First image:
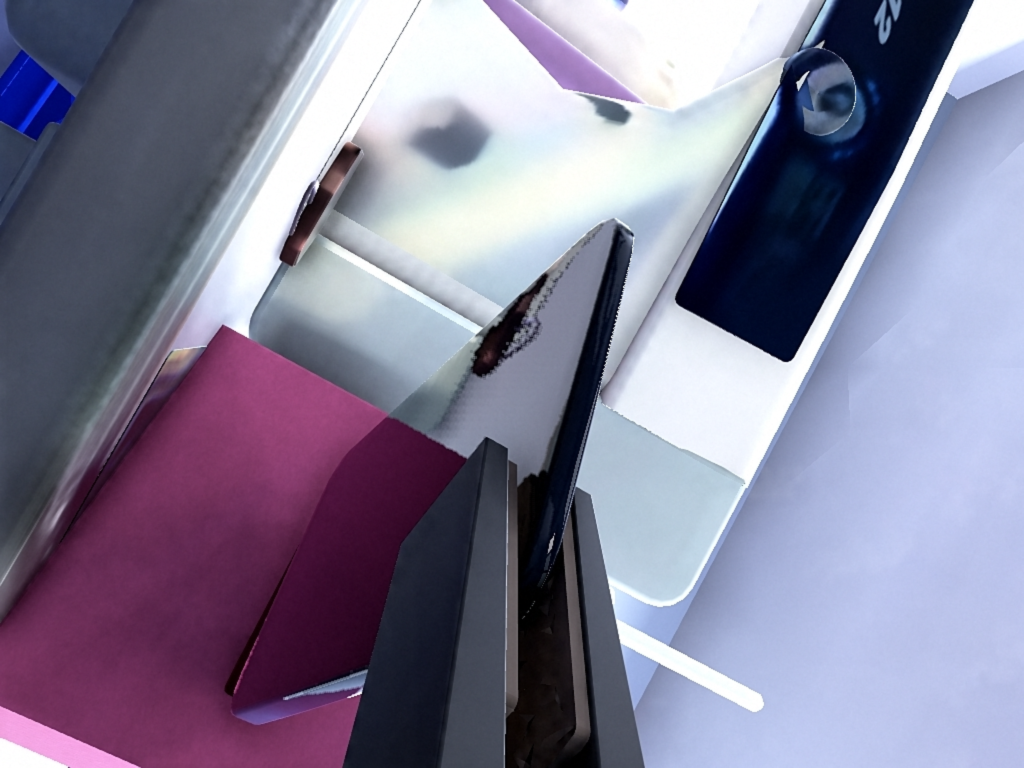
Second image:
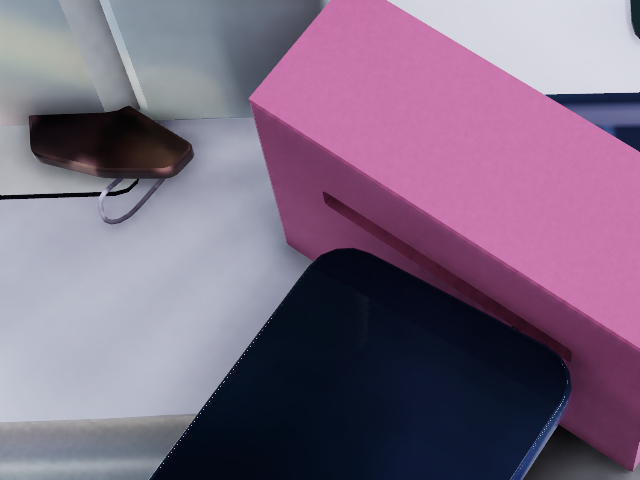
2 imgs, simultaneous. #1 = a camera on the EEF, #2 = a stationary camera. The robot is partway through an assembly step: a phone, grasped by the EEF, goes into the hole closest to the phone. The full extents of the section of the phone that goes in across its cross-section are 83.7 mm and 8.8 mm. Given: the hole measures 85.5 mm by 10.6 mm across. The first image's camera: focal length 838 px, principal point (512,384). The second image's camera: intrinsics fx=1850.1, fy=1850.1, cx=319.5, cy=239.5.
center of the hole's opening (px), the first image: (306,567)
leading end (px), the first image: (296,583)
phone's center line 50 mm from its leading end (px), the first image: (355,541)
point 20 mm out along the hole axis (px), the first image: (323,544)
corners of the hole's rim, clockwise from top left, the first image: (347,452), (374,467), (256,707), (221,691)
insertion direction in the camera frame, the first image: [-0.43, 0.50, 0.75]
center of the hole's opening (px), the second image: (444,274)
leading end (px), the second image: (457,303)
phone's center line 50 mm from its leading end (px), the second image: (360,442)
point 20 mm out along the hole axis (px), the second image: (402,329)
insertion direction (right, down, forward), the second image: [0.60, -0.75, 0.27]
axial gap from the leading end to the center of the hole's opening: 4.6 mm
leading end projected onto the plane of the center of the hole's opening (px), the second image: (467,290)
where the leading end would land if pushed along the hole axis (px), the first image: (292,588)
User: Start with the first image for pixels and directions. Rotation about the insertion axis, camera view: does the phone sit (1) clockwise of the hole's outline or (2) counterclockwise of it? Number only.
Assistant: 2
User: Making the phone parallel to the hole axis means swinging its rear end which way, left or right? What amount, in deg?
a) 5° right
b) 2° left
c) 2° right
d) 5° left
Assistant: d
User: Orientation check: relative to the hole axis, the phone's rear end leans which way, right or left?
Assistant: right
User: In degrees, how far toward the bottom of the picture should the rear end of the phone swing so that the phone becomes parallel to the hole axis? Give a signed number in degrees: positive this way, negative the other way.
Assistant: -6
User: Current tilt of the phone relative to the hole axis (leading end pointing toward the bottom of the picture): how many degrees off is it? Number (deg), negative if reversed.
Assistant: -6
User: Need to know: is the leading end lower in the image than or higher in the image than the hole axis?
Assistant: lower
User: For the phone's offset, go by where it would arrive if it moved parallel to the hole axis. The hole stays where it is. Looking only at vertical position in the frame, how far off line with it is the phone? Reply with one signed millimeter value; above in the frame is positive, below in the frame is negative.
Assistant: -7.2 mm
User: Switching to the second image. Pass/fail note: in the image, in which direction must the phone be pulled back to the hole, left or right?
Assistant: Left
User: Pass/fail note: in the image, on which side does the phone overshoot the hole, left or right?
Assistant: Right
